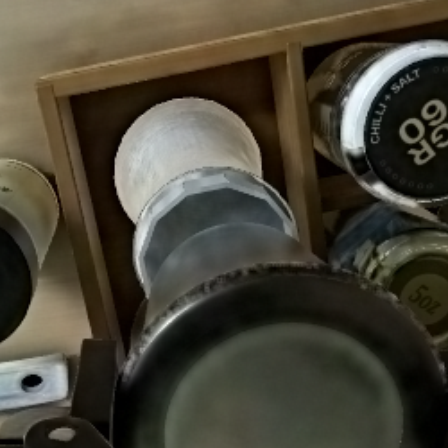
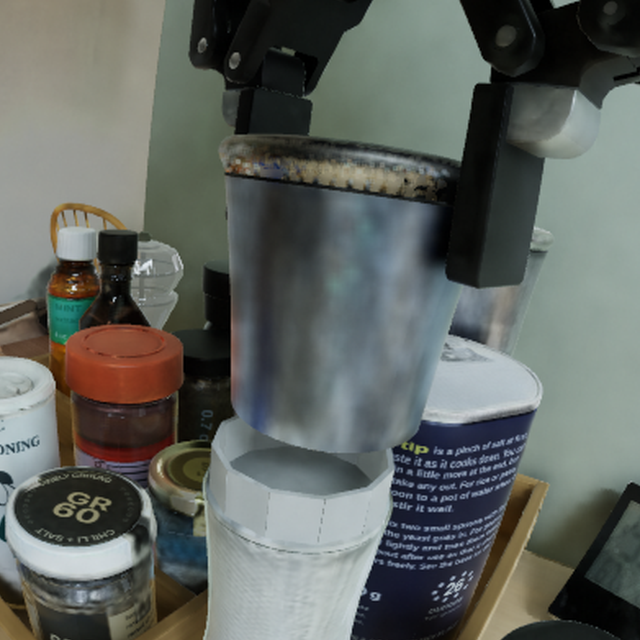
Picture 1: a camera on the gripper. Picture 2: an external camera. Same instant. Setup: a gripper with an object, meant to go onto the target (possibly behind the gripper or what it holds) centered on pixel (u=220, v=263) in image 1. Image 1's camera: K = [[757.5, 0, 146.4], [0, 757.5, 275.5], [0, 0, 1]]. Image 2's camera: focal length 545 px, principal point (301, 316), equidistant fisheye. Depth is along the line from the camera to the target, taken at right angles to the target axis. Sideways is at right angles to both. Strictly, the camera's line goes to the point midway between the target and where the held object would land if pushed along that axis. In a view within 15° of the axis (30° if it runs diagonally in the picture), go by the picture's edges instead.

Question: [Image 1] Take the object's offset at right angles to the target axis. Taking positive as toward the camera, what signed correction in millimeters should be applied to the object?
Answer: +11.9 mm
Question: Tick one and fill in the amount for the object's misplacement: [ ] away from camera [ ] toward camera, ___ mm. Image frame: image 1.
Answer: Away from camera, 11.9 mm
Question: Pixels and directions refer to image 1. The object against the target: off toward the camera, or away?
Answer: away
